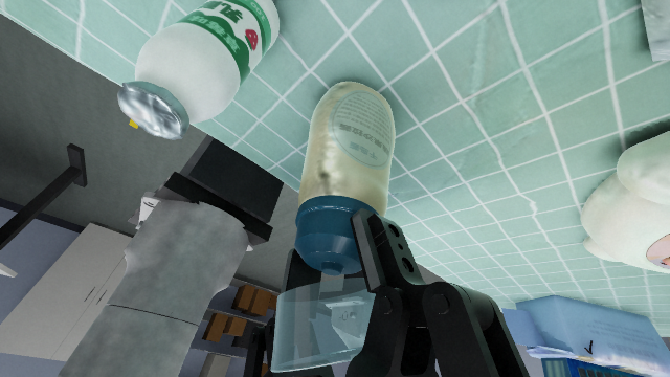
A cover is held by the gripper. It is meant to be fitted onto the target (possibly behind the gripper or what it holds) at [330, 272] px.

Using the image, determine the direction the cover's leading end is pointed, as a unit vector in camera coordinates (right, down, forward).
[-0.16, -0.84, 0.52]
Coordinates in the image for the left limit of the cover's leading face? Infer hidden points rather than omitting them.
[277, 299]
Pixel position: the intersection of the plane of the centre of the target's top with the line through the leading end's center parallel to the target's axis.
[331, 272]
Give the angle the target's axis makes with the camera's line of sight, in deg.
72
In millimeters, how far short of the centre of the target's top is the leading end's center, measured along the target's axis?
9 mm
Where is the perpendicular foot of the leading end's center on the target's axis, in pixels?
[327, 290]
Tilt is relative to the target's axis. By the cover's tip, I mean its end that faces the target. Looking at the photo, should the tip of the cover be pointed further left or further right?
It should be pointed further right.
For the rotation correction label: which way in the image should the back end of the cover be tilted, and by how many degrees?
Left, 18°
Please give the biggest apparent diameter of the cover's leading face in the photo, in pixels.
103
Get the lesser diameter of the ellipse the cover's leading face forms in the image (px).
17
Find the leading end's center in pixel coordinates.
[328, 290]
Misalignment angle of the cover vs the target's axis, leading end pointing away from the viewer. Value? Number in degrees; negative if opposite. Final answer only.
-5
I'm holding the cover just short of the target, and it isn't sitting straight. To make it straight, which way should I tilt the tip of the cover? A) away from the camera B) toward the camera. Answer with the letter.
A
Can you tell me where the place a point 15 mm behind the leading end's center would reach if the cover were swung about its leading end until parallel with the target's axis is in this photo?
[322, 326]
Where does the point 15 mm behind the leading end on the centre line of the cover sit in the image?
[333, 326]
